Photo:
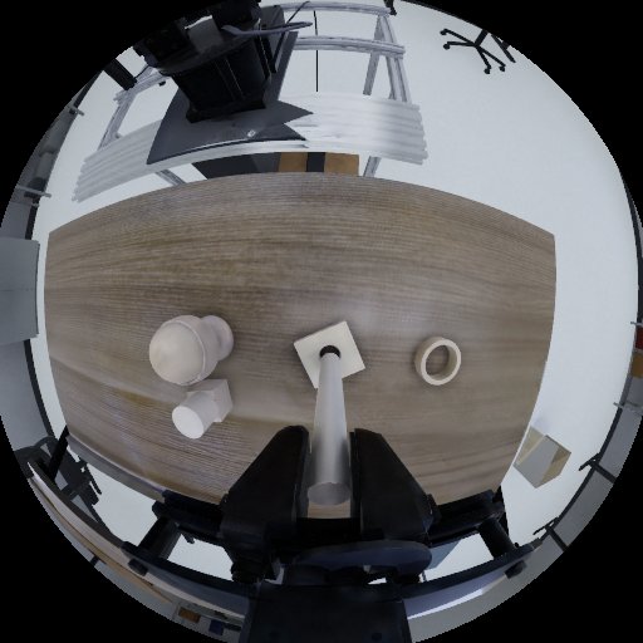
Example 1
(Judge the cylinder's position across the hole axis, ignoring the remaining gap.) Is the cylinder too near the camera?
No
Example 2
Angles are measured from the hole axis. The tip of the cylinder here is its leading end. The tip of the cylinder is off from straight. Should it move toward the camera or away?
away
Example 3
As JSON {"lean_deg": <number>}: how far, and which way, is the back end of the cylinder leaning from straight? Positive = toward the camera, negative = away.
{"lean_deg": -5}
